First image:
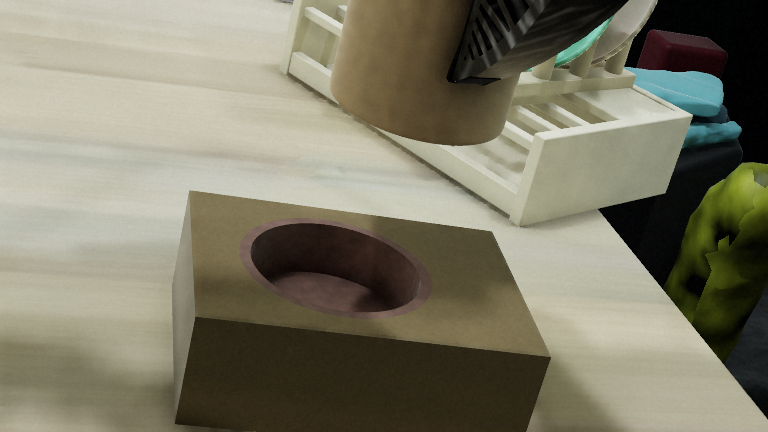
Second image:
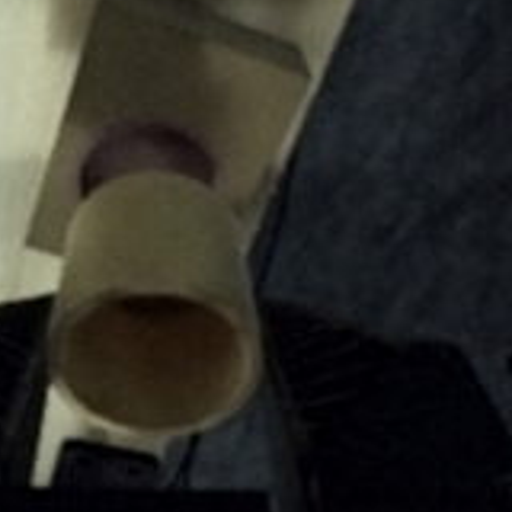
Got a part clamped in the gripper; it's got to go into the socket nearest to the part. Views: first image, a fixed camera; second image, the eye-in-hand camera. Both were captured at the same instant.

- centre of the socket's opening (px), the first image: [336, 265]
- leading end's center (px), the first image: [416, 105]
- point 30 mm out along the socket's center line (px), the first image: [355, 187]
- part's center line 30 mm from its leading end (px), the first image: [440, 18]
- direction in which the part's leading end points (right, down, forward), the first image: [-0.23, 0.86, 0.45]
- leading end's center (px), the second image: [154, 246]
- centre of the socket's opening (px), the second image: [148, 188]
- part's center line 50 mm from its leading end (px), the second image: [153, 350]
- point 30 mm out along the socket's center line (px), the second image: [145, 226]
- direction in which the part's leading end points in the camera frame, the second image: [0.04, -0.58, 0.81]
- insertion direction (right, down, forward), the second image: [0.06, -0.58, 0.82]
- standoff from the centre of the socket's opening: 62 mm
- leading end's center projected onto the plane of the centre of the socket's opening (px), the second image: [158, 162]
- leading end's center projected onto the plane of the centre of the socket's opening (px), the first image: [374, 269]
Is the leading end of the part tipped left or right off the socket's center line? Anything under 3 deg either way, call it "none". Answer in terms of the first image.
none
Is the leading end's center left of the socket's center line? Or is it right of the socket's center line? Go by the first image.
right
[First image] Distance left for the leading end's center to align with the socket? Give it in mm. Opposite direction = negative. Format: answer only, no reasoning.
13
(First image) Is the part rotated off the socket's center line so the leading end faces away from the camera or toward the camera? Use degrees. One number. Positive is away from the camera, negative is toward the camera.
1
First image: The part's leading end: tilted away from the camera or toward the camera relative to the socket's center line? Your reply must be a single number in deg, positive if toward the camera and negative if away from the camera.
-1
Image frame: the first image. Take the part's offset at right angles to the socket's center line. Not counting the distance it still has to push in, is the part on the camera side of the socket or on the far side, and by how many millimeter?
On the far side, 3 mm.
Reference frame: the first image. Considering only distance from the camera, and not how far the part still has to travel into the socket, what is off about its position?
It is too far from the camera
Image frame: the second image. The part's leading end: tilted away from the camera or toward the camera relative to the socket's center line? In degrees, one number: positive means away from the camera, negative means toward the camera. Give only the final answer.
0
